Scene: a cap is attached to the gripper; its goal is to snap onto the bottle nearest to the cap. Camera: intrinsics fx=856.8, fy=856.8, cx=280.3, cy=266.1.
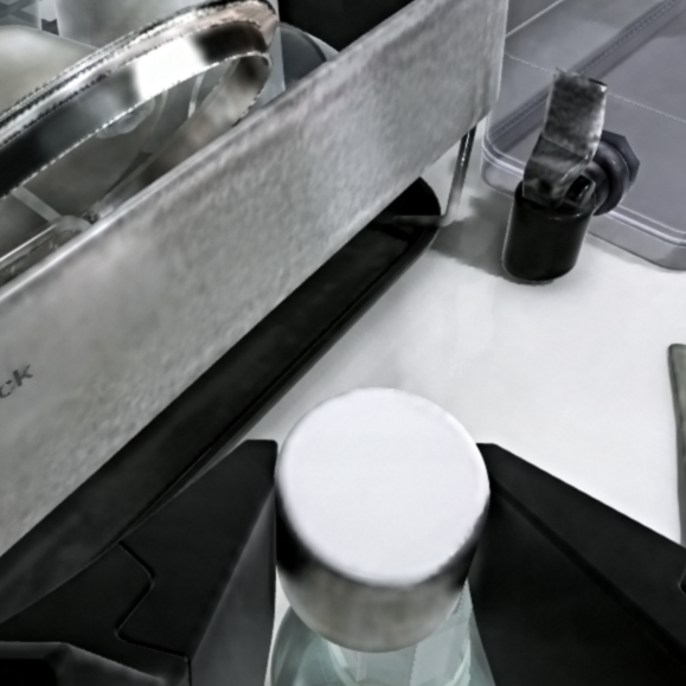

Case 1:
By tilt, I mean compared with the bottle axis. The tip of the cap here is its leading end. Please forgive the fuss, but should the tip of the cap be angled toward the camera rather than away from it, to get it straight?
Yes
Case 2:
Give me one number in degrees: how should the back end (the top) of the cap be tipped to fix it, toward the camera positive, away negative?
-7°
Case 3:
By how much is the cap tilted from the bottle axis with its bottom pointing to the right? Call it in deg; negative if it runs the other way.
-2
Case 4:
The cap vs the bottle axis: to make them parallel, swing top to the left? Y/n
yes
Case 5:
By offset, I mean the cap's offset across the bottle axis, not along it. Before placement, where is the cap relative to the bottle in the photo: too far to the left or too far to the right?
It's too far to the left.
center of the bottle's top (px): (408, 571)
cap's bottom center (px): (369, 555)
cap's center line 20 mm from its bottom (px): (381, 480)
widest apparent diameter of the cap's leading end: 192 px
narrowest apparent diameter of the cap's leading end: 180 px
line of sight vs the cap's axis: 22 degrees
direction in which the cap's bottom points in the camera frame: [0.02, 0.65, 0.76]
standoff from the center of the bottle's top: 4 mm
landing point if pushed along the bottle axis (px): (368, 570)
